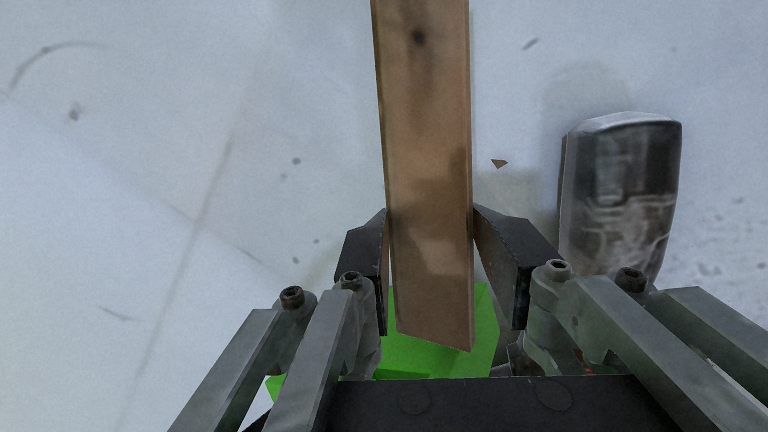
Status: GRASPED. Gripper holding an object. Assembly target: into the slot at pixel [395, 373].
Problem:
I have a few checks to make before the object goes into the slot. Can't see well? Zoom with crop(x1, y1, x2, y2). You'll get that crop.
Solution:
crop(230, 62, 600, 432)
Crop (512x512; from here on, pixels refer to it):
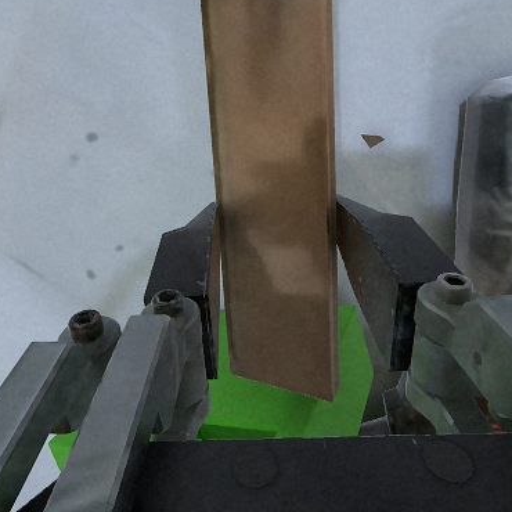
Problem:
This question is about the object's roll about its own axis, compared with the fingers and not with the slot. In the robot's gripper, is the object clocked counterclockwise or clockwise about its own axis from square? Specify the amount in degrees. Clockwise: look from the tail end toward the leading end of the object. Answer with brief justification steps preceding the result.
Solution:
Across its leading end, its midline runs from (235, 370) to (336, 395)
Square in the fingers, that would run from (230, 384) to (336, 380)
So it's rolled about 26° clockwise
So: 26° clockwise
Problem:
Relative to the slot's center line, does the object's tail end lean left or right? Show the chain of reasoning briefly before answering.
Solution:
Leading end at (283, 382)
50 mm back along its center line: (276, 231)
If it were straight, that would be at (237, 237)
The difference has a component of 37.7 px right
At about 3.35 px/mm, that's 37.7 / 3.35 = 11.3 mm
Its tail end leans asin(11.3 / 50) = 13° that way, so its leading end points left
So: Right
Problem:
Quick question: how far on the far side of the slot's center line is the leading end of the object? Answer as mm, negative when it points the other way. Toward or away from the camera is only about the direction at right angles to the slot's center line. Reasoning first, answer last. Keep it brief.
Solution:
Leading end at (283, 382), slot at (228, 431)
Gap along the axis ≈ 15.2 mm
Pushed straight in, it lands at (295, 422)
Its miss has a component of 14.7 px to the near side
Scale that way ≈ 2.03 px/mm
Offset = 14.7 / 2.03 = 7.2 mm
So: -7.2
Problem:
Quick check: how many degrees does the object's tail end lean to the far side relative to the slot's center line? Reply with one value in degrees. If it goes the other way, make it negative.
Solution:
-3
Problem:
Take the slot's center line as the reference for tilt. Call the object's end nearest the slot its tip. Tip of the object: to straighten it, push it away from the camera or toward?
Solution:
Toward
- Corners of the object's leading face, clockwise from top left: (241, 364), (340, 386), (332, 403), (229, 378)
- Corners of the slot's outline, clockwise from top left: (194, 416), (280, 425), (269, 448), (180, 436)
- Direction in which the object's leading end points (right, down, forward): [0.08, 0.97, 0.21]
